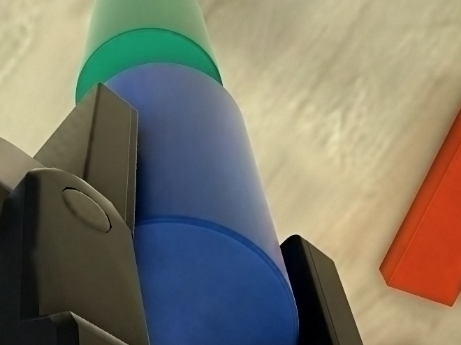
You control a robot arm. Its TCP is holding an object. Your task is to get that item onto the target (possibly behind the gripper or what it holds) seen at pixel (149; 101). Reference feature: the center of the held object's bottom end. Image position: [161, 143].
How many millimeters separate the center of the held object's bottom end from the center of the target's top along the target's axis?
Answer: 24 mm
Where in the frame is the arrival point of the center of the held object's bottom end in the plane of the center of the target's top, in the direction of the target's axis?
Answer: [158, 99]
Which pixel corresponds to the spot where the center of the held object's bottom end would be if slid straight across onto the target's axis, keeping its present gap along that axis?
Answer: [151, 145]
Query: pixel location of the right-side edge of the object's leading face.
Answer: [246, 139]
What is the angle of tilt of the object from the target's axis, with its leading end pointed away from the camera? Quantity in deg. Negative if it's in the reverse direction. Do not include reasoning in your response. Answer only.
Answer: 0.1
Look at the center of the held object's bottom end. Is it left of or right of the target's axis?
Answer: right
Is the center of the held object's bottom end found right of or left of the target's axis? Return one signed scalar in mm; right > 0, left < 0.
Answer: 2
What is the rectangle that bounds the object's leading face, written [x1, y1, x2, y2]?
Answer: [76, 61, 246, 219]
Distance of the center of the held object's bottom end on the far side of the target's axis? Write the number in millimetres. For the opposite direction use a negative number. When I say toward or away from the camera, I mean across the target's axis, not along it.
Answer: 0
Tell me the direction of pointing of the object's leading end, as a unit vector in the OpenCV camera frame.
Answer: [0.04, -0.34, 0.94]
